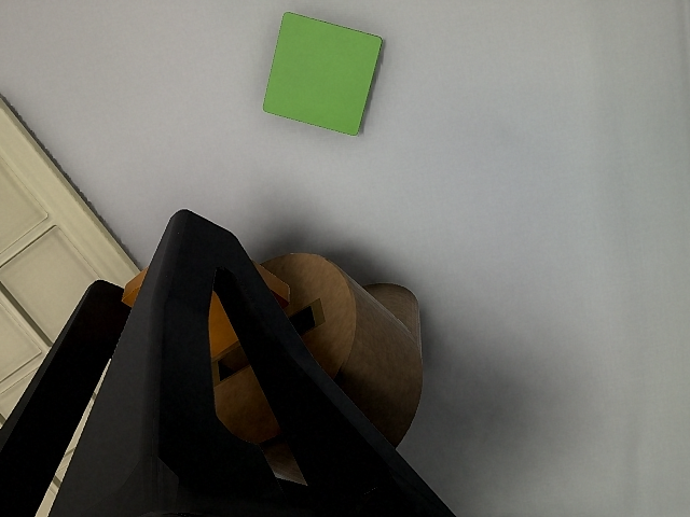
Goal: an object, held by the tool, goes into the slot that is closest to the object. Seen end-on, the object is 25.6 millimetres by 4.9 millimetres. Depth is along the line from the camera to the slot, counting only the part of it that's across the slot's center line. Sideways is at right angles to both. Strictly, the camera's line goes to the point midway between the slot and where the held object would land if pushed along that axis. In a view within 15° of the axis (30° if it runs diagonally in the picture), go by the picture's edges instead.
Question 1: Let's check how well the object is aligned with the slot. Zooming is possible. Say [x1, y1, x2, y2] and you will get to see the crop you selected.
[180, 220, 380, 420]
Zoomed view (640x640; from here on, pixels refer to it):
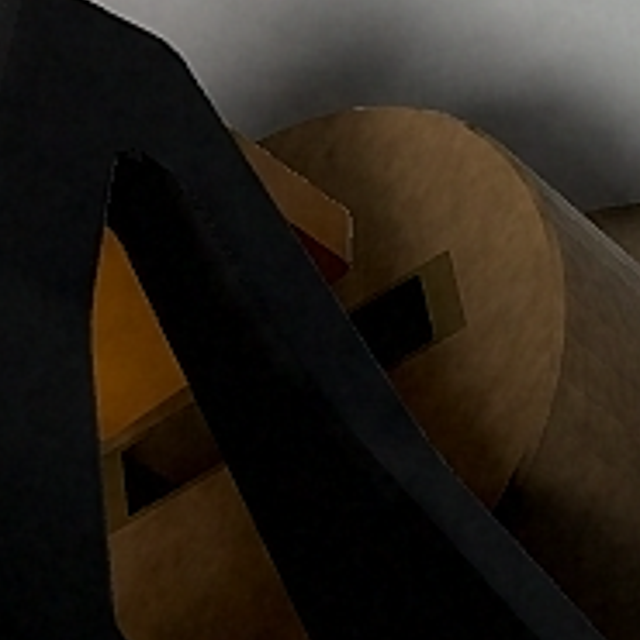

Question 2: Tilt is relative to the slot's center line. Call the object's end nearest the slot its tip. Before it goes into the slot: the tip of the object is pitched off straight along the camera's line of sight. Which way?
Toward the lens

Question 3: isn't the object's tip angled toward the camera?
yes

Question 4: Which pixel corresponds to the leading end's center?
(227, 334)

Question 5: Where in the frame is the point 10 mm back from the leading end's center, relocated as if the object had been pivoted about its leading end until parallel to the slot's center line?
(132, 269)

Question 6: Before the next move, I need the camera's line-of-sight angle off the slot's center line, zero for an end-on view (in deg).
48°

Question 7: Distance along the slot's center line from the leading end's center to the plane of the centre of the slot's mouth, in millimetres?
2.9 mm

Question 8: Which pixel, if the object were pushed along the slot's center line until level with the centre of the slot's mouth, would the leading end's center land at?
(253, 351)

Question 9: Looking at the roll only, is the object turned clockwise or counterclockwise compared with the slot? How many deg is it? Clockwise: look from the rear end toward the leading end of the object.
Clockwise, 4°

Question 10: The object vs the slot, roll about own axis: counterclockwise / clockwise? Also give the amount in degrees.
Clockwise, 4°

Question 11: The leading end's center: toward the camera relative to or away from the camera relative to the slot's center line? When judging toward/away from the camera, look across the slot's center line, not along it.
Away

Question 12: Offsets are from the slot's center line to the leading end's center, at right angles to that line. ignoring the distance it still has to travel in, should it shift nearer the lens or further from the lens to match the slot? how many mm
nearer the lens, 4.3 mm

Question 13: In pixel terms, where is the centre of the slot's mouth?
(272, 396)

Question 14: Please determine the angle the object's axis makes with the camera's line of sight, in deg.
62°

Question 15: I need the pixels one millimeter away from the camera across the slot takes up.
9.8

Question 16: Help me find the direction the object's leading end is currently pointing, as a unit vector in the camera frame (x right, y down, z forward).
[0.67, 0.53, 0.51]

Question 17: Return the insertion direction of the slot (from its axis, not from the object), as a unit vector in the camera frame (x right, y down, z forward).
[0.54, 0.49, 0.68]
